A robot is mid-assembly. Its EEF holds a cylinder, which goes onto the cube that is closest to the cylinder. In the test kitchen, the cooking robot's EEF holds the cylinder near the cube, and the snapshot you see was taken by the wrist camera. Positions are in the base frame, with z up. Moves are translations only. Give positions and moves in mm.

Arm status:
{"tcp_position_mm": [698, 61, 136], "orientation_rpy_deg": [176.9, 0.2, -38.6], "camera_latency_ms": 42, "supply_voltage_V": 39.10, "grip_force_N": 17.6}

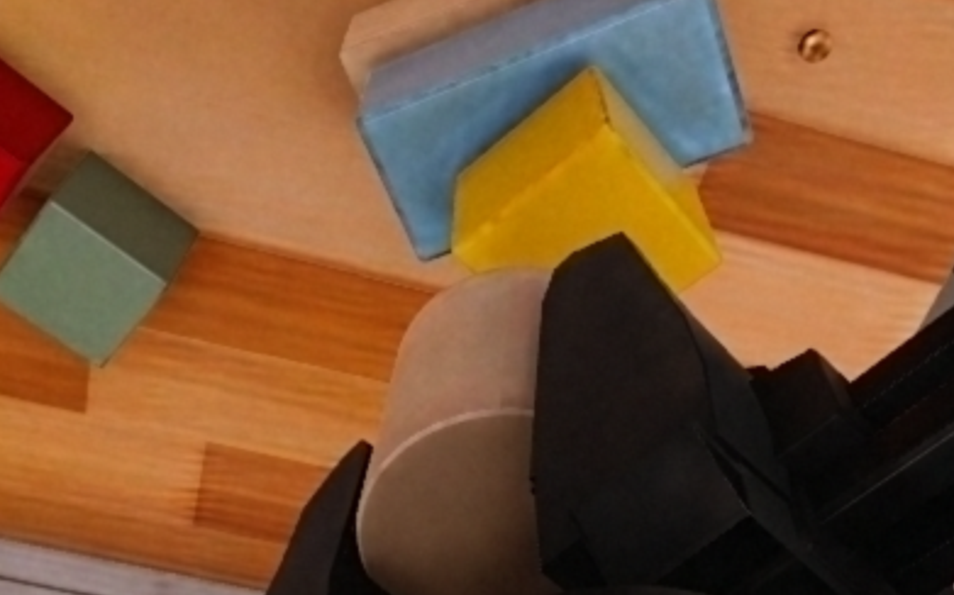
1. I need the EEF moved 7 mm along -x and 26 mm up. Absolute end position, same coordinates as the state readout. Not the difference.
[691, 61, 162]
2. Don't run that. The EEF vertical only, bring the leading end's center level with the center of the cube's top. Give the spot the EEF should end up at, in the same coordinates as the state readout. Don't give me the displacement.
[698, 61, 96]
